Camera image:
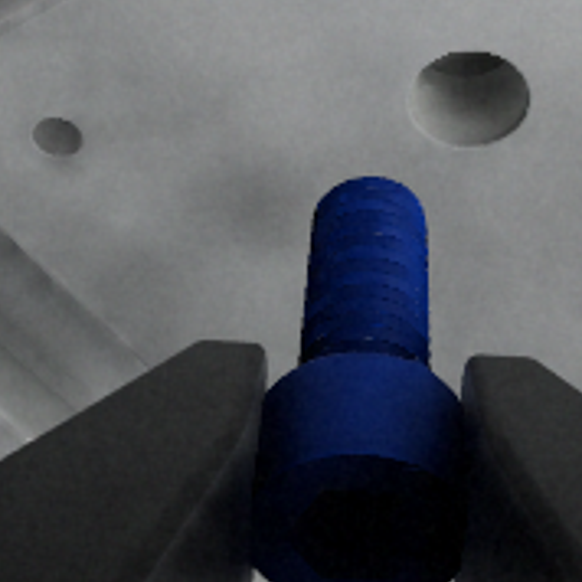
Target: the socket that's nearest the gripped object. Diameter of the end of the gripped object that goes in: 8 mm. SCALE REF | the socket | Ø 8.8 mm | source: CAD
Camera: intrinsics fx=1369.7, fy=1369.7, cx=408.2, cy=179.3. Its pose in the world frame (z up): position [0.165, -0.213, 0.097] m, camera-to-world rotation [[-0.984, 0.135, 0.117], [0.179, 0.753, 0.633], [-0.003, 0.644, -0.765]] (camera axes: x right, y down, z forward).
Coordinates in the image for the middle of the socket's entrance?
[469, 101]

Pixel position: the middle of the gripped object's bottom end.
[369, 223]

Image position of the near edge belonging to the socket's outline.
[470, 52]

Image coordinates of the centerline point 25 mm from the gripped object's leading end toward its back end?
[359, 492]

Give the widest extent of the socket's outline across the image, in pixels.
118 px

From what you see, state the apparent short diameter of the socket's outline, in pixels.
94 px

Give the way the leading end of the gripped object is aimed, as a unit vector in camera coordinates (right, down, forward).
[0.00, -0.56, 0.83]

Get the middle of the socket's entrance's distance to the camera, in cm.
10.3 cm

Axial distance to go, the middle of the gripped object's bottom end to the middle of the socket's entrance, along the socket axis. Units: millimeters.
11.4 mm

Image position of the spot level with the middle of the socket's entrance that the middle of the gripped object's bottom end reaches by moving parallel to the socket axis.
[373, 123]

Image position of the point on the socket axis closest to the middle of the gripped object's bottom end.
[474, 201]

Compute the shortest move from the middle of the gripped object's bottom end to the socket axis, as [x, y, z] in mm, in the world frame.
[-7.5, -0.7, 0.0]

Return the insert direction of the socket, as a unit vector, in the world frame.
[0.00, 0.00, -1.00]

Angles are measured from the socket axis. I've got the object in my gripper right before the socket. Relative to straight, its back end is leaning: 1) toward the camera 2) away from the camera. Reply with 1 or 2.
1

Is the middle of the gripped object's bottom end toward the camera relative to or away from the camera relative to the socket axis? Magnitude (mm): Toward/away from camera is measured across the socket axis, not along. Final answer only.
away, 2.0 mm

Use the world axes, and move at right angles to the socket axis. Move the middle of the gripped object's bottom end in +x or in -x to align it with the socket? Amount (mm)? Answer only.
-x, 7.5 mm

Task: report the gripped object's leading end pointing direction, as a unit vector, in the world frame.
[0.02, 0.10, -1.00]

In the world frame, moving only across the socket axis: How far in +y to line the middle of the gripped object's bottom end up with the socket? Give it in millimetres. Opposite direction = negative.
-0.7

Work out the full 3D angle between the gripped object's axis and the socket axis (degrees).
6°
